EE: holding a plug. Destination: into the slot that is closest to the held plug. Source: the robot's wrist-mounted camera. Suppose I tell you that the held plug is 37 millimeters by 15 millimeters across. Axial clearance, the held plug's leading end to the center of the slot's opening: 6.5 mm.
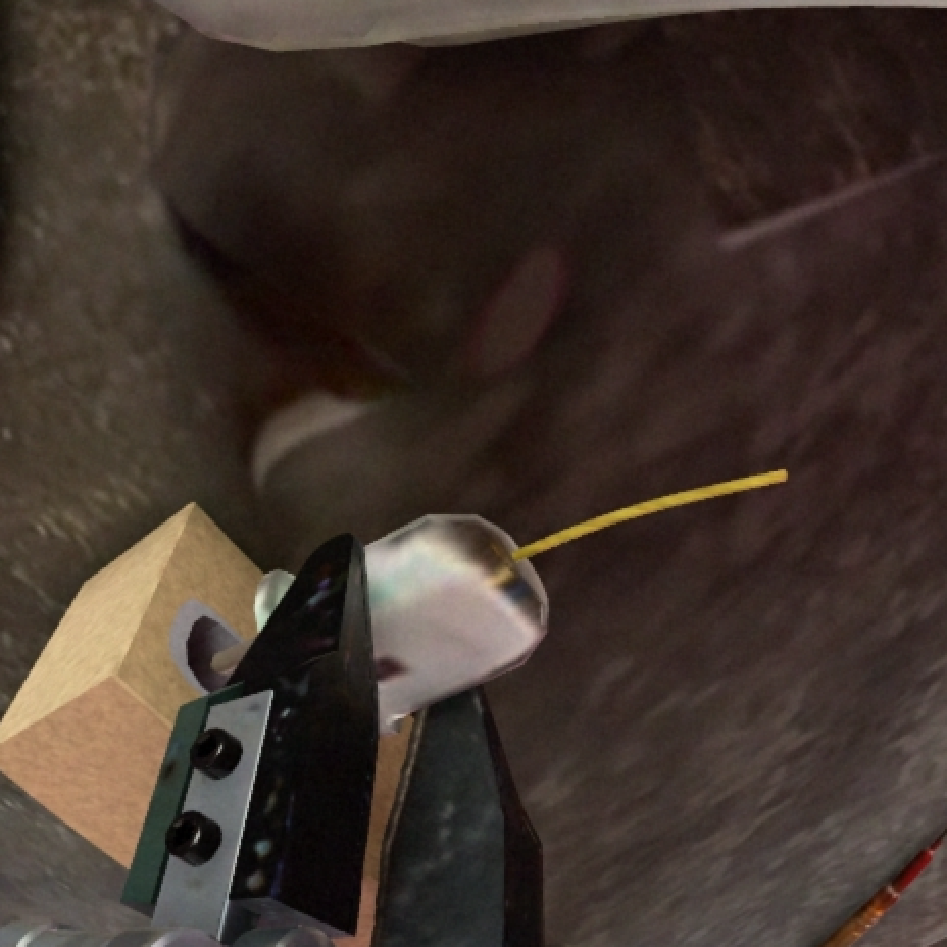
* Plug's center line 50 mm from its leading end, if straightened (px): (492, 539)
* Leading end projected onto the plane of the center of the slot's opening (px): (221, 709)
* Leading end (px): (248, 693)
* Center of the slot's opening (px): (265, 702)
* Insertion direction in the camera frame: [-0.77, 0.61, 0.19]
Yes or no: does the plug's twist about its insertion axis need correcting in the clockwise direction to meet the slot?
Yes
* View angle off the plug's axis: 56°
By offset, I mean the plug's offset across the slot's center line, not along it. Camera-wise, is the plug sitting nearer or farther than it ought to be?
nearer
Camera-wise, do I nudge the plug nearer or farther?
farther
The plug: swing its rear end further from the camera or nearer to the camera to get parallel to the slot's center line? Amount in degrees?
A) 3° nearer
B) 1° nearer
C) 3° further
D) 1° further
C
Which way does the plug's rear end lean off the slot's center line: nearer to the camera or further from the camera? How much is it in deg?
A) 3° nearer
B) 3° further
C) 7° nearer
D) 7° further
A
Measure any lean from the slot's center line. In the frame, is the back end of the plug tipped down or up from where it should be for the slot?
down
